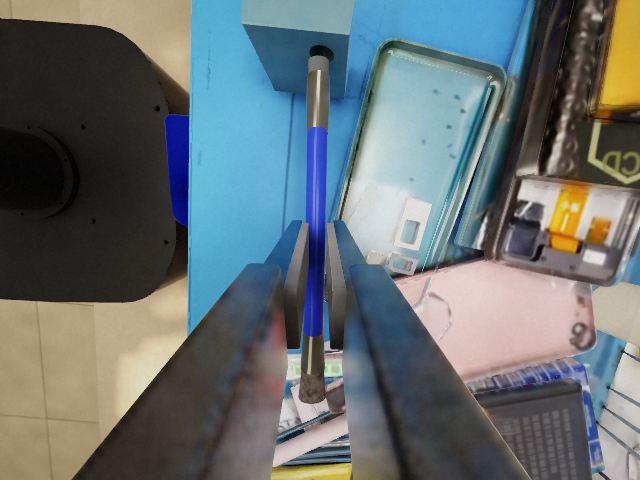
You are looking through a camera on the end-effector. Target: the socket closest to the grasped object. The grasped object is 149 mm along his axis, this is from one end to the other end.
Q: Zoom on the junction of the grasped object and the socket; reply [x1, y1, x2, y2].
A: [180, 0, 380, 200]
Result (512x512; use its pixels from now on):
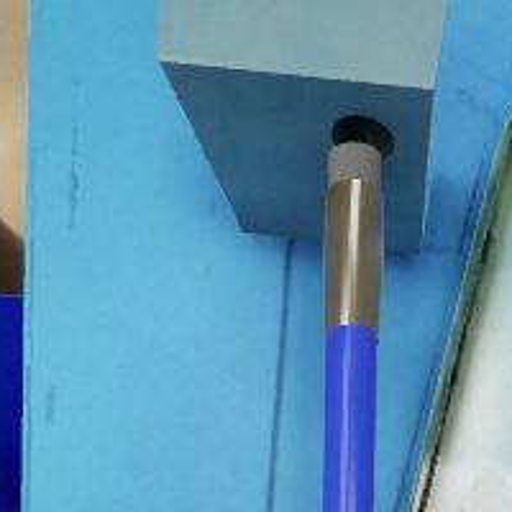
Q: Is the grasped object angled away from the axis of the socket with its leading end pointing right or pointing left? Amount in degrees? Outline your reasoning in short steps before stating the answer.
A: Leading end at (355, 157)
30 mm back along its center line: (351, 355)
If it were straight, that would be at (328, 355)
The difference has a component of 22.6 px right
At about 6.11 px/mm, that's 22.6 / 6.11 = 3.7 mm
Its rear end leans asin(3.7 / 30) = 7° that way, so its leading end points left
Final answer: Left, 7°
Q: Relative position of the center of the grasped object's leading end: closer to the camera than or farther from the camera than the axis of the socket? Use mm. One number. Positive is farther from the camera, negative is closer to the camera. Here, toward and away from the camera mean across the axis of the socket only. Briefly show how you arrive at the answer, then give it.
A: Leading end at (355, 157), socket at (362, 139)
Gap along the axis ≈ 7.2 mm
Pushed straight in, it lands at (362, 106)
Its miss has a component of 32.1 px closer to the camera
Scale that way ≈ 4.85 px/mm
Offset = 32.1 / 4.85 = 6.6 mm
Final answer: -6.6
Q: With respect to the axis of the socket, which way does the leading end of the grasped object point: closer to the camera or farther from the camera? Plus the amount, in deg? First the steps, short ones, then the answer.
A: If it were straight, the grasped object would be seen about 57° from end-on
It's seen about 54° from end-on
Its rear end leans 57 - 54 = 3° closer to the camera, so its leading end points farther from the camera
Final answer: Farther, 3°
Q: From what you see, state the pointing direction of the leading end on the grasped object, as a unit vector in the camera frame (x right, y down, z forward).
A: [0.02, -0.99, -0.10]
